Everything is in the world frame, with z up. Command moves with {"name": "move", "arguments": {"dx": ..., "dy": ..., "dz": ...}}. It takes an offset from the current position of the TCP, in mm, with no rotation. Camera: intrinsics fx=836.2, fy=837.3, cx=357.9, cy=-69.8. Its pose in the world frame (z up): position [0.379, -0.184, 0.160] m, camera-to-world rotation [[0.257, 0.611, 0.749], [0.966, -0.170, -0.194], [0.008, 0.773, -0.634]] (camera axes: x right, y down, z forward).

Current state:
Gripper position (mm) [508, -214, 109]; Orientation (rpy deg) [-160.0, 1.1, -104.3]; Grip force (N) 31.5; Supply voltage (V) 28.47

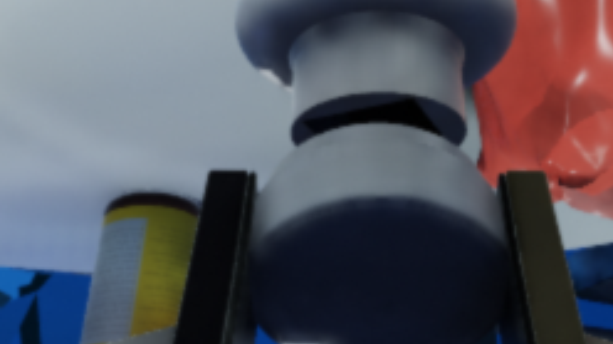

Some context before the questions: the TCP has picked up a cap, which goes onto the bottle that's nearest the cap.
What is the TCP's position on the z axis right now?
109

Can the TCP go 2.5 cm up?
{"name": "move", "arguments": {"dx": 0, "dy": 0, "dz": 25}}

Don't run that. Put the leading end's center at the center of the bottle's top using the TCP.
{"name": "move", "arguments": {"dx": 8, "dy": -1, "dz": -16}}
